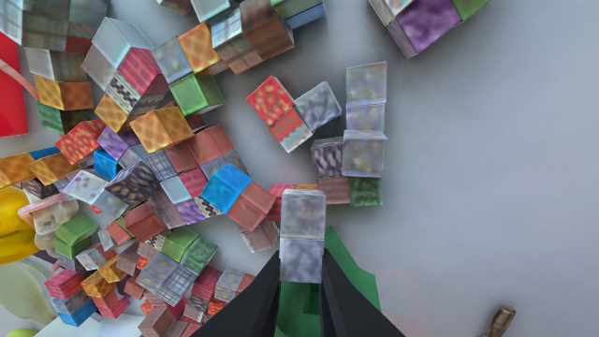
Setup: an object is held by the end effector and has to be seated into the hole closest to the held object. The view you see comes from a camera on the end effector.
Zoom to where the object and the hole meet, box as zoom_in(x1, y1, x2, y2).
zoom_in(120, 87, 370, 337)
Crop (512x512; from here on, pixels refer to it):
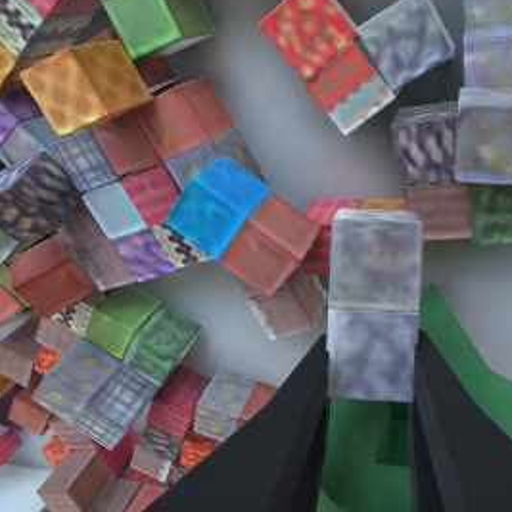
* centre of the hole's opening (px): [422, 426]
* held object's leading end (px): [369, 378]
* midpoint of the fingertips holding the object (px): [371, 350]
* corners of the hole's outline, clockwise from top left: [387, 388], [464, 393], [466, 473], [374, 463]
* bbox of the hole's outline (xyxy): [374, 388, 466, 473]
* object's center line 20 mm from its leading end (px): [373, 297]
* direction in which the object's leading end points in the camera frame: [-0.04, 1.00, 0.02]
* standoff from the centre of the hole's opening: 19.3 mm
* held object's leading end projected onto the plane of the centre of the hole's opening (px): [378, 435]
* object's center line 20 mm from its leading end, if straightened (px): [360, 312]
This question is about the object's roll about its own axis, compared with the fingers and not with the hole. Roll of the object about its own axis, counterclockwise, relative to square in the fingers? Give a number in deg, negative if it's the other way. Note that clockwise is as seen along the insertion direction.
0.9
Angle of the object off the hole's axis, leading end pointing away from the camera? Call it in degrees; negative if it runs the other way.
-19.8
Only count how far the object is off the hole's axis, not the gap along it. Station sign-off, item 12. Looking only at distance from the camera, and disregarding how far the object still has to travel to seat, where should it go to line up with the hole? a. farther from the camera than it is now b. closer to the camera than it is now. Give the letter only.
a
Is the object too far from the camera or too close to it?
Too close to the camera, by 1.0 mm.
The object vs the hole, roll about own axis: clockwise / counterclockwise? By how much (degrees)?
10.5° counterclockwise
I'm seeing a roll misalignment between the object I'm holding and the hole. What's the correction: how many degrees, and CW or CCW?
10.5° CW
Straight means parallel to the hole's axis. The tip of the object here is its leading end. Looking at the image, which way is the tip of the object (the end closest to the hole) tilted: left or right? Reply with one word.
left
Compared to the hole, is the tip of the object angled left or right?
Left.
